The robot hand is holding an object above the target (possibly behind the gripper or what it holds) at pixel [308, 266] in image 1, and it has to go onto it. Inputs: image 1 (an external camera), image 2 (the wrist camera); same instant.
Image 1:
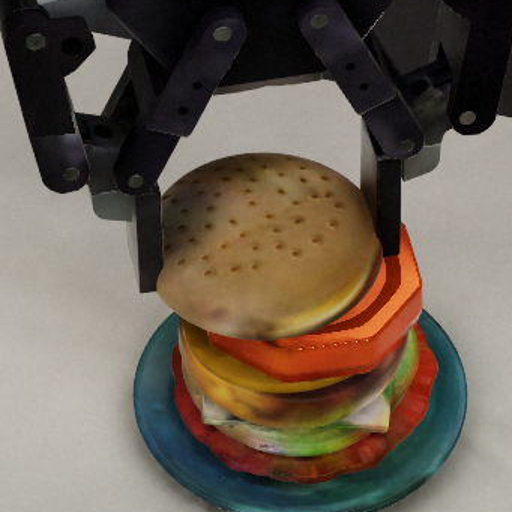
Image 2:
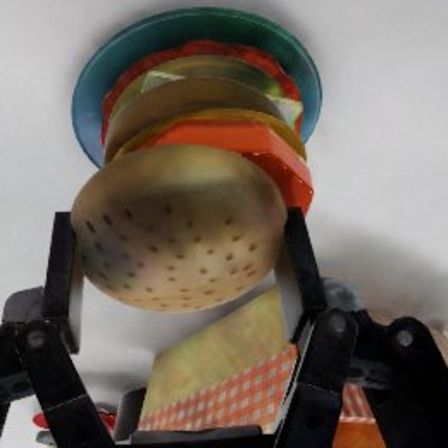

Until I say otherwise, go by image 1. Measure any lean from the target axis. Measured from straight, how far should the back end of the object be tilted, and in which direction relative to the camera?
4°, toward the camera
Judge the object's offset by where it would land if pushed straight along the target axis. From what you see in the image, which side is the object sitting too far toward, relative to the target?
The left
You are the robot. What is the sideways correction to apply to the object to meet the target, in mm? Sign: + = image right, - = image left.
+13 mm
